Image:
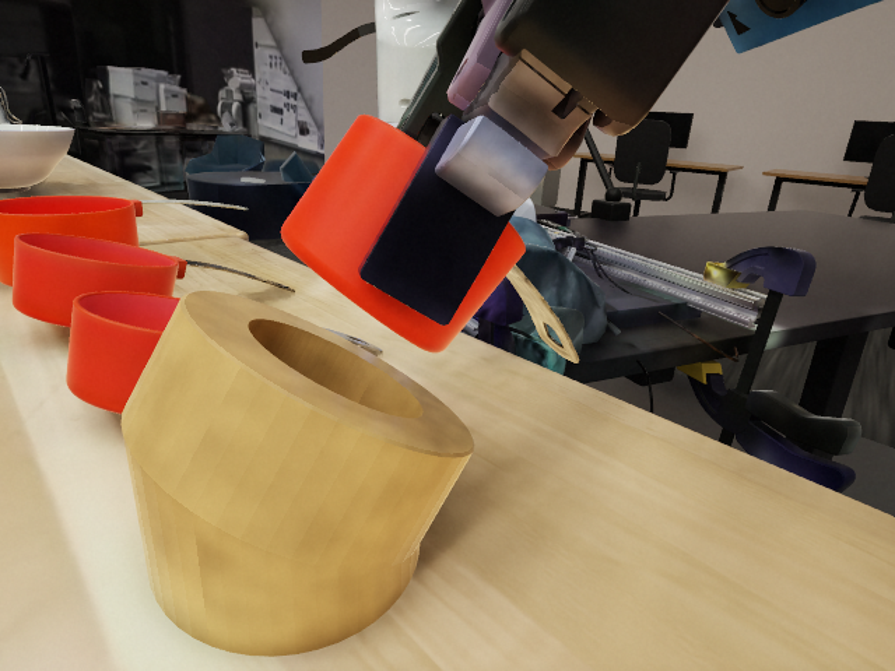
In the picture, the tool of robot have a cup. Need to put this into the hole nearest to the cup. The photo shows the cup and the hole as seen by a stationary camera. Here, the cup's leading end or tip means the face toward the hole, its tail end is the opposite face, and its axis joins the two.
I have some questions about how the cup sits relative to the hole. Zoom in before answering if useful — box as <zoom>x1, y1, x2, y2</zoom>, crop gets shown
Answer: <zoom>160, 100, 530, 470</zoom>
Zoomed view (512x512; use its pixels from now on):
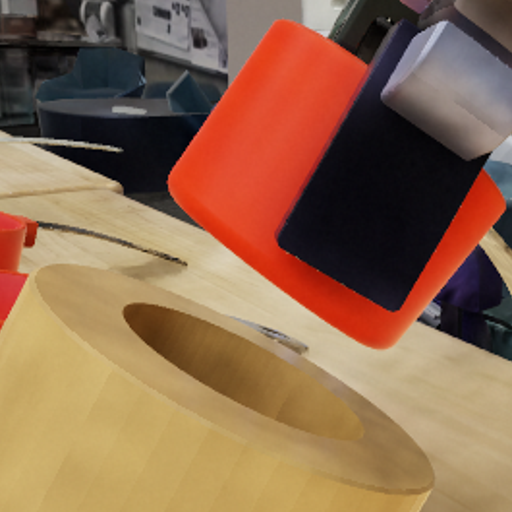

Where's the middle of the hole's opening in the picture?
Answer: (248, 368)

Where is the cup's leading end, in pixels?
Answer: (276, 273)

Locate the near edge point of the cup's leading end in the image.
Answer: (268, 283)

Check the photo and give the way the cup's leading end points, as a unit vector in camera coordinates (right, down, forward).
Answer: [-0.61, 0.79, 0.03]

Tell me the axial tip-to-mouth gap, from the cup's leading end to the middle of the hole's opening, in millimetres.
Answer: 20.2 mm

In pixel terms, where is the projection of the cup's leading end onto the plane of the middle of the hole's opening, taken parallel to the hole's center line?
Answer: (224, 367)

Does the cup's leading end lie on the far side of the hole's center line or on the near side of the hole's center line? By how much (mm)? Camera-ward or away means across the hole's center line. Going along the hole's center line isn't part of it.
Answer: Near side, 8.7 mm

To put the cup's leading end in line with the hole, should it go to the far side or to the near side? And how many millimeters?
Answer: Far side, 8.7 mm

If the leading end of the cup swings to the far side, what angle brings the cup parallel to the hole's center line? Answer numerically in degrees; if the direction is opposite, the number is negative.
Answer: +1

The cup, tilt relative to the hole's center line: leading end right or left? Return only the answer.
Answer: Left

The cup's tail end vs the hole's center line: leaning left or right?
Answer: Right

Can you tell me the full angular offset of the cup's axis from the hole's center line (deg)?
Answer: 9 deg
